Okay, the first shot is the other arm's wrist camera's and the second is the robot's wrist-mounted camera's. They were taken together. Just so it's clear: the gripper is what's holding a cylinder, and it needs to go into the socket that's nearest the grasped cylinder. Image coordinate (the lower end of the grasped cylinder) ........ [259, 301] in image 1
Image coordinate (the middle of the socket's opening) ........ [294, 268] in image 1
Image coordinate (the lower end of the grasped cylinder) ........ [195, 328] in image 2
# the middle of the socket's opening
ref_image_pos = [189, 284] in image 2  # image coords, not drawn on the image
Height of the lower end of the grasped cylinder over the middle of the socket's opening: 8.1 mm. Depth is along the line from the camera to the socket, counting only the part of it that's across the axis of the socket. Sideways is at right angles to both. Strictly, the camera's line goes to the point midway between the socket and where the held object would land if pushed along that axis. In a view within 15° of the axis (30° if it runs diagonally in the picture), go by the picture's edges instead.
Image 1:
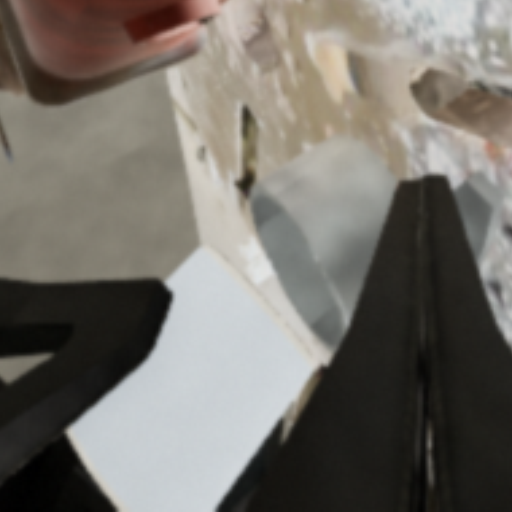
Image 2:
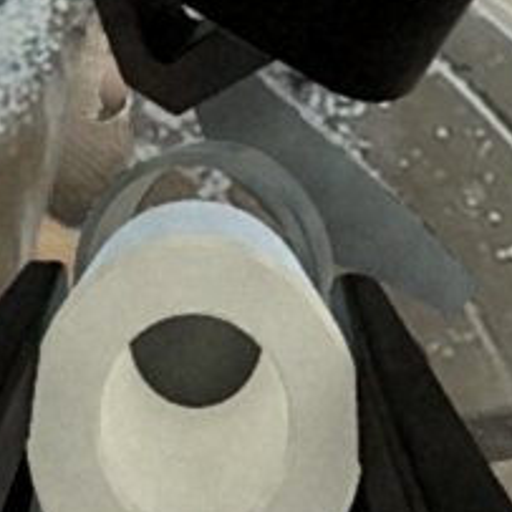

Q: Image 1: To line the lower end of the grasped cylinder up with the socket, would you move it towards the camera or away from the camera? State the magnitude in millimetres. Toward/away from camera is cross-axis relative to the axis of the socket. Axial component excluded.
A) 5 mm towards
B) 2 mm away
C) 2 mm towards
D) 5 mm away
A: A
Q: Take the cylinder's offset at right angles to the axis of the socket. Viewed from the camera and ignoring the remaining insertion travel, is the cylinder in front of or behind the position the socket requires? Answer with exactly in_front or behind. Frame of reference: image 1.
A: behind
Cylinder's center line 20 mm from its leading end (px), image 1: [178, 397]
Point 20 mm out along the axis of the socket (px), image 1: [205, 336]
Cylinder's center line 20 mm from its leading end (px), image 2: [194, 378]
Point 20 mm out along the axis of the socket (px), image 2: [148, 323]
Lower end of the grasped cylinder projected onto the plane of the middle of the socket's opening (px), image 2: [209, 312]
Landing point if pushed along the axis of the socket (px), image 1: [292, 275]
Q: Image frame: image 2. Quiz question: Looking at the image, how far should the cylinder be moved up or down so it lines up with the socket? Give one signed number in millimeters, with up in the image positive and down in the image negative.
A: +4 mm
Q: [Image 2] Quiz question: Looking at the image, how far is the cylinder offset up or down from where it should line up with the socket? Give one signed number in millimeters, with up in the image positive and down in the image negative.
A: -4 mm
